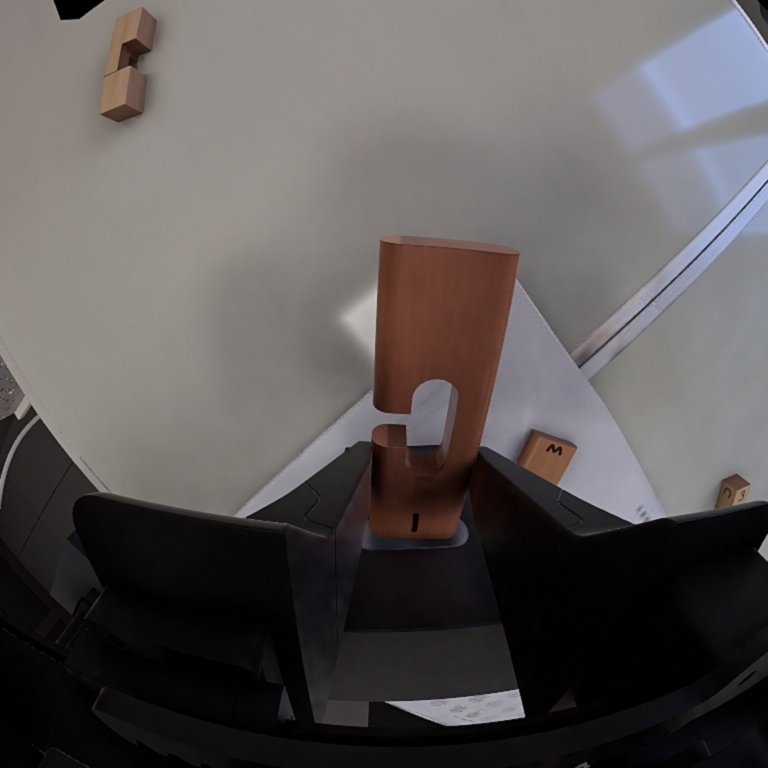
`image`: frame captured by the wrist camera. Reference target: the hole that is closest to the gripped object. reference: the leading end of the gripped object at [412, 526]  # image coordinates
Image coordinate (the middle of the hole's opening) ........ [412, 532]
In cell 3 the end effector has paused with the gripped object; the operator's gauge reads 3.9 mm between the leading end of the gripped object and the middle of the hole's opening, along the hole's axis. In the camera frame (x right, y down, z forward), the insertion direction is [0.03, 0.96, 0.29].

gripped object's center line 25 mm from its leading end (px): [420, 474]
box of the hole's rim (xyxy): [360, 517, 464, 548]
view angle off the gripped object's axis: 37 degrees
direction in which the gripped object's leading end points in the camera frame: [-0.05, 0.85, 0.53]
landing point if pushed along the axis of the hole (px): [412, 535]
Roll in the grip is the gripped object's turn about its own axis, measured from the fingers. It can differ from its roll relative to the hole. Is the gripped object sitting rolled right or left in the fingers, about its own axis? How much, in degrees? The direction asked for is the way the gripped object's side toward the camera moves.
0 degrees
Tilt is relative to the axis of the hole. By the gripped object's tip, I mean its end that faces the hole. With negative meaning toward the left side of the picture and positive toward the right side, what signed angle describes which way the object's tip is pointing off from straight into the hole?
-5°
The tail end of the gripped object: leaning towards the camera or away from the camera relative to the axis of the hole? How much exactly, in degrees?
15 degrees towards
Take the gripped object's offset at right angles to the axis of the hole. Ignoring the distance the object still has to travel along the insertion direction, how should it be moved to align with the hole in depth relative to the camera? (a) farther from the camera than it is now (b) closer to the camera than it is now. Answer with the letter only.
a
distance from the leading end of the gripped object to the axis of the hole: 2 mm
